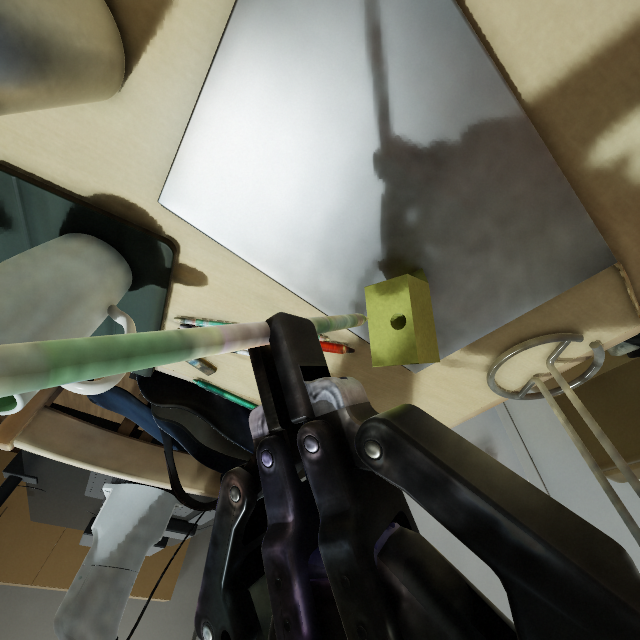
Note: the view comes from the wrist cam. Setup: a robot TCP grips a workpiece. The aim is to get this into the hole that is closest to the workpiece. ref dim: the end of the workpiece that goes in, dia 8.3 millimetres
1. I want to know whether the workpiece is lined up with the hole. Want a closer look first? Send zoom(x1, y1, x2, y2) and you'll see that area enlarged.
zoom(330, 280, 430, 380)
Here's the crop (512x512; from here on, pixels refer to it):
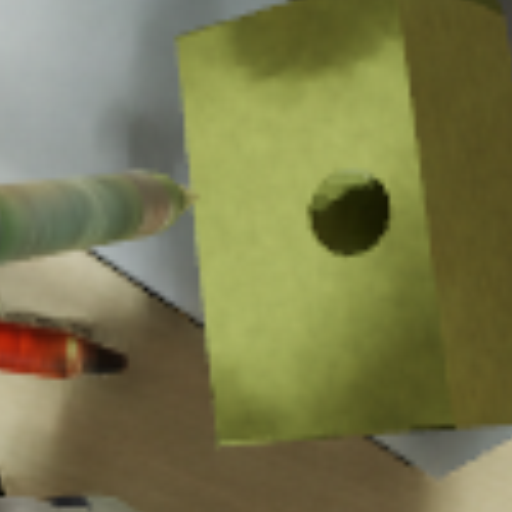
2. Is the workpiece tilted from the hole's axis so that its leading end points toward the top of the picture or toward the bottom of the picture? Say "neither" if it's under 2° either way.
up
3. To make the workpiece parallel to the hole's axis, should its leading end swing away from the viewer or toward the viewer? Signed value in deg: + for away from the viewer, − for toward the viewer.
-15
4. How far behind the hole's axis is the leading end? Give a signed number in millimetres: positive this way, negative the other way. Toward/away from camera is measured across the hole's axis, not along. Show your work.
Leading end at (193, 196), hole at (348, 212)
Gap along the axis ≈ 34.2 mm
Pushed straight in, it lands at (318, 216)
Its miss has a component of 29.7 px away from the viewer
Scale that way ≈ 5.9 px/mm
Offset = 29.7 / 5.9 = 5.0 mm
Answer: 5.0
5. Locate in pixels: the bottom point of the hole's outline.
(341, 256)
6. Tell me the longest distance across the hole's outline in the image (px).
90 px
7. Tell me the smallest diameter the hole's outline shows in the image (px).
80 px
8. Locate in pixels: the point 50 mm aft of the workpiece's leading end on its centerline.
(34, 219)
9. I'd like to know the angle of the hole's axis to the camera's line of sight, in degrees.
28°
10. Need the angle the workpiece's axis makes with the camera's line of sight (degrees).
20°
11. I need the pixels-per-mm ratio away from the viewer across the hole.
6.0
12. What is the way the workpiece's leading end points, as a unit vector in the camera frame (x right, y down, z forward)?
[0.49, -0.05, 0.87]
